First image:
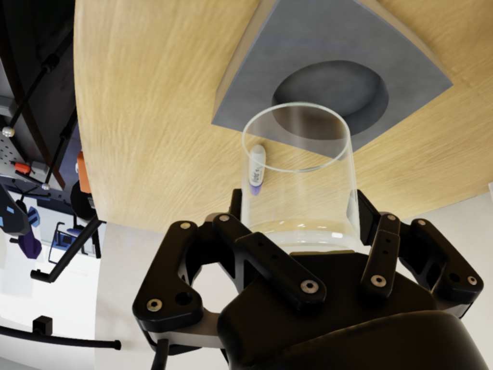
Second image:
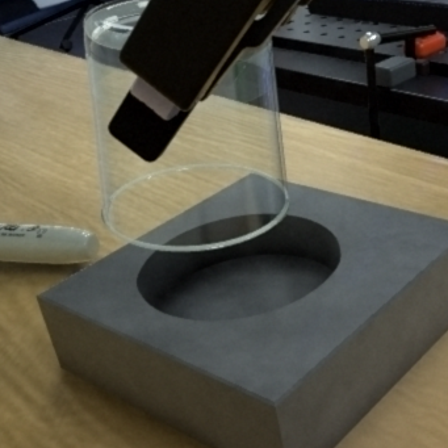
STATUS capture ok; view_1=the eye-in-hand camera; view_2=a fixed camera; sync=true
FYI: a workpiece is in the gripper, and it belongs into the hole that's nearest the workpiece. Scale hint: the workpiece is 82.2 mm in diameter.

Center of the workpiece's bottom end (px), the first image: (296, 141)
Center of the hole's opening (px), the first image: (331, 107)
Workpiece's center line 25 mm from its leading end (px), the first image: (298, 169)
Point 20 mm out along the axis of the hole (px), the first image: (336, 130)
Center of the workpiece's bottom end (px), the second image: (197, 207)
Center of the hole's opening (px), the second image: (239, 261)
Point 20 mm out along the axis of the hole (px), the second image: (231, 220)
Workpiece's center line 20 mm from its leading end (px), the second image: (193, 166)
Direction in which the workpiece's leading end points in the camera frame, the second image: [0.00, 0.88, 0.48]
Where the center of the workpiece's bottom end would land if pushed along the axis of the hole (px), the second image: (203, 233)
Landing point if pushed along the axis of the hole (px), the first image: (295, 126)

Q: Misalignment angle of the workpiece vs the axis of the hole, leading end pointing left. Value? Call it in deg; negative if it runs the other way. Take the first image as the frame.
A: 1

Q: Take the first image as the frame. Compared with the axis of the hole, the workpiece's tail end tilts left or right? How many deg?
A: 1° right

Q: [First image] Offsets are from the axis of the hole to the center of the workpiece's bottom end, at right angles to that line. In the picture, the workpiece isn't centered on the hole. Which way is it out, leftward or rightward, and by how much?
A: Leftward, 29 mm

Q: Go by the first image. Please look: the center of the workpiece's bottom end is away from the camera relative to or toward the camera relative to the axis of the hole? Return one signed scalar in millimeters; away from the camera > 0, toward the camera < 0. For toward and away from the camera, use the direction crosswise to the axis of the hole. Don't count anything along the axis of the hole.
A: 19

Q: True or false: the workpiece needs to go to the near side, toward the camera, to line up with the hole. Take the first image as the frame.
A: True

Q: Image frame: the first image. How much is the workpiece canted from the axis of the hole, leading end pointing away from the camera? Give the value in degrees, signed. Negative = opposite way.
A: 6

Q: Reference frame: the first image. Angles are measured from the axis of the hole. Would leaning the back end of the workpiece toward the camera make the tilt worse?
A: Yes

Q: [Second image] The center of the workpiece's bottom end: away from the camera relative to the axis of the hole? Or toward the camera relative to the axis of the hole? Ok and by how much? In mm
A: 32 mm away

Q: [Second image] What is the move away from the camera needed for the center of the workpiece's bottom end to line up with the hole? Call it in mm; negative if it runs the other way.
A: -32
